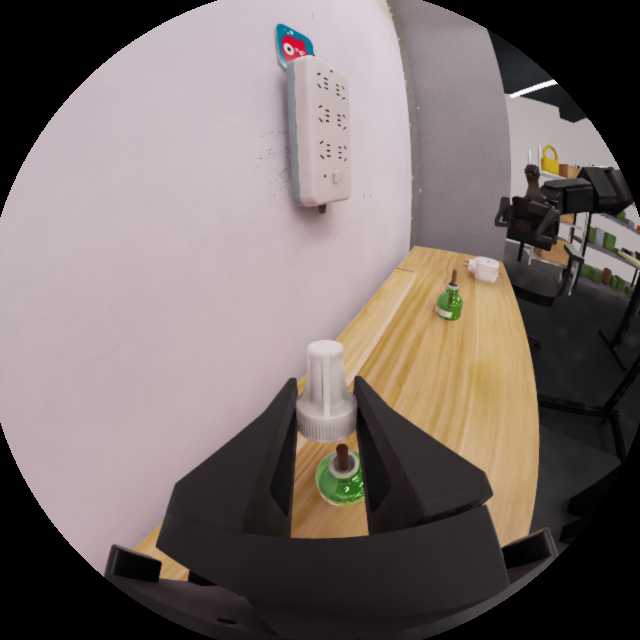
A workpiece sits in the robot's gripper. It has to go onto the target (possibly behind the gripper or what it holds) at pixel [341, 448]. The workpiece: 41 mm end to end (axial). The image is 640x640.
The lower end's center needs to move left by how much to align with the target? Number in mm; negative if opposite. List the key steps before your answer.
Lower end at (326, 423), target at (341, 448)
Gap along the axis ≈ 31.2 mm
Pushed straight on, it lands at (331, 448)
Its miss has a component of 10.4 px left
Scale that way ≈ 1.69 px/mm
Offset = 10.4 / 1.69 = 6.2 mm
=> -6.2
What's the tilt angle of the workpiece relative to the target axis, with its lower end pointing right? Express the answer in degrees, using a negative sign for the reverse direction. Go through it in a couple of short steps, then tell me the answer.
Lower end at (326, 423)
30 mm back along its center line: (325, 368)
If it were straight, that would be at (319, 384)
The difference has a component of 8.0 px right
At about 2.41 px/mm, that's 8.0 / 2.41 = 3.3 mm
Its back end leans asin(3.3 / 30) = 6° that way, so its lower end points left
=> -6
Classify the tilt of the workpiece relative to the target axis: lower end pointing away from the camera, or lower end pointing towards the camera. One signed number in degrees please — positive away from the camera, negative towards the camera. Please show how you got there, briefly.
If it were straight, the workpiece would be seen about 31° from end-on
It's seen about 51° from end-on
Its back end leans 51 - 31 = 20° away from the camera, so its lower end points towards the camera
=> -20
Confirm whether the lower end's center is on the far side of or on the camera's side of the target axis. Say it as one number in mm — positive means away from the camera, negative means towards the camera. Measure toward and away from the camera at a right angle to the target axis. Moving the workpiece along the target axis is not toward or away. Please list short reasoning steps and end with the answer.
Lower end at (326, 423), target at (341, 448)
Gap along the axis ≈ 31.2 mm
Pushed straight on, it lands at (331, 448)
Its miss has a component of 1.2 px away from the camera
Scale that way ≈ 1.46 px/mm
Offset = 1.2 / 1.46 = 0.8 mm
=> 0.8
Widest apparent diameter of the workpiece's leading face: 60 px
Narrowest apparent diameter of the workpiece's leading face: 36 px
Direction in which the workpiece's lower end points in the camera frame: [0.03, 0.97, 0.22]
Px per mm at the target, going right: 1.7
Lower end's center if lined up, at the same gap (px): (339, 422)
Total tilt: 21°
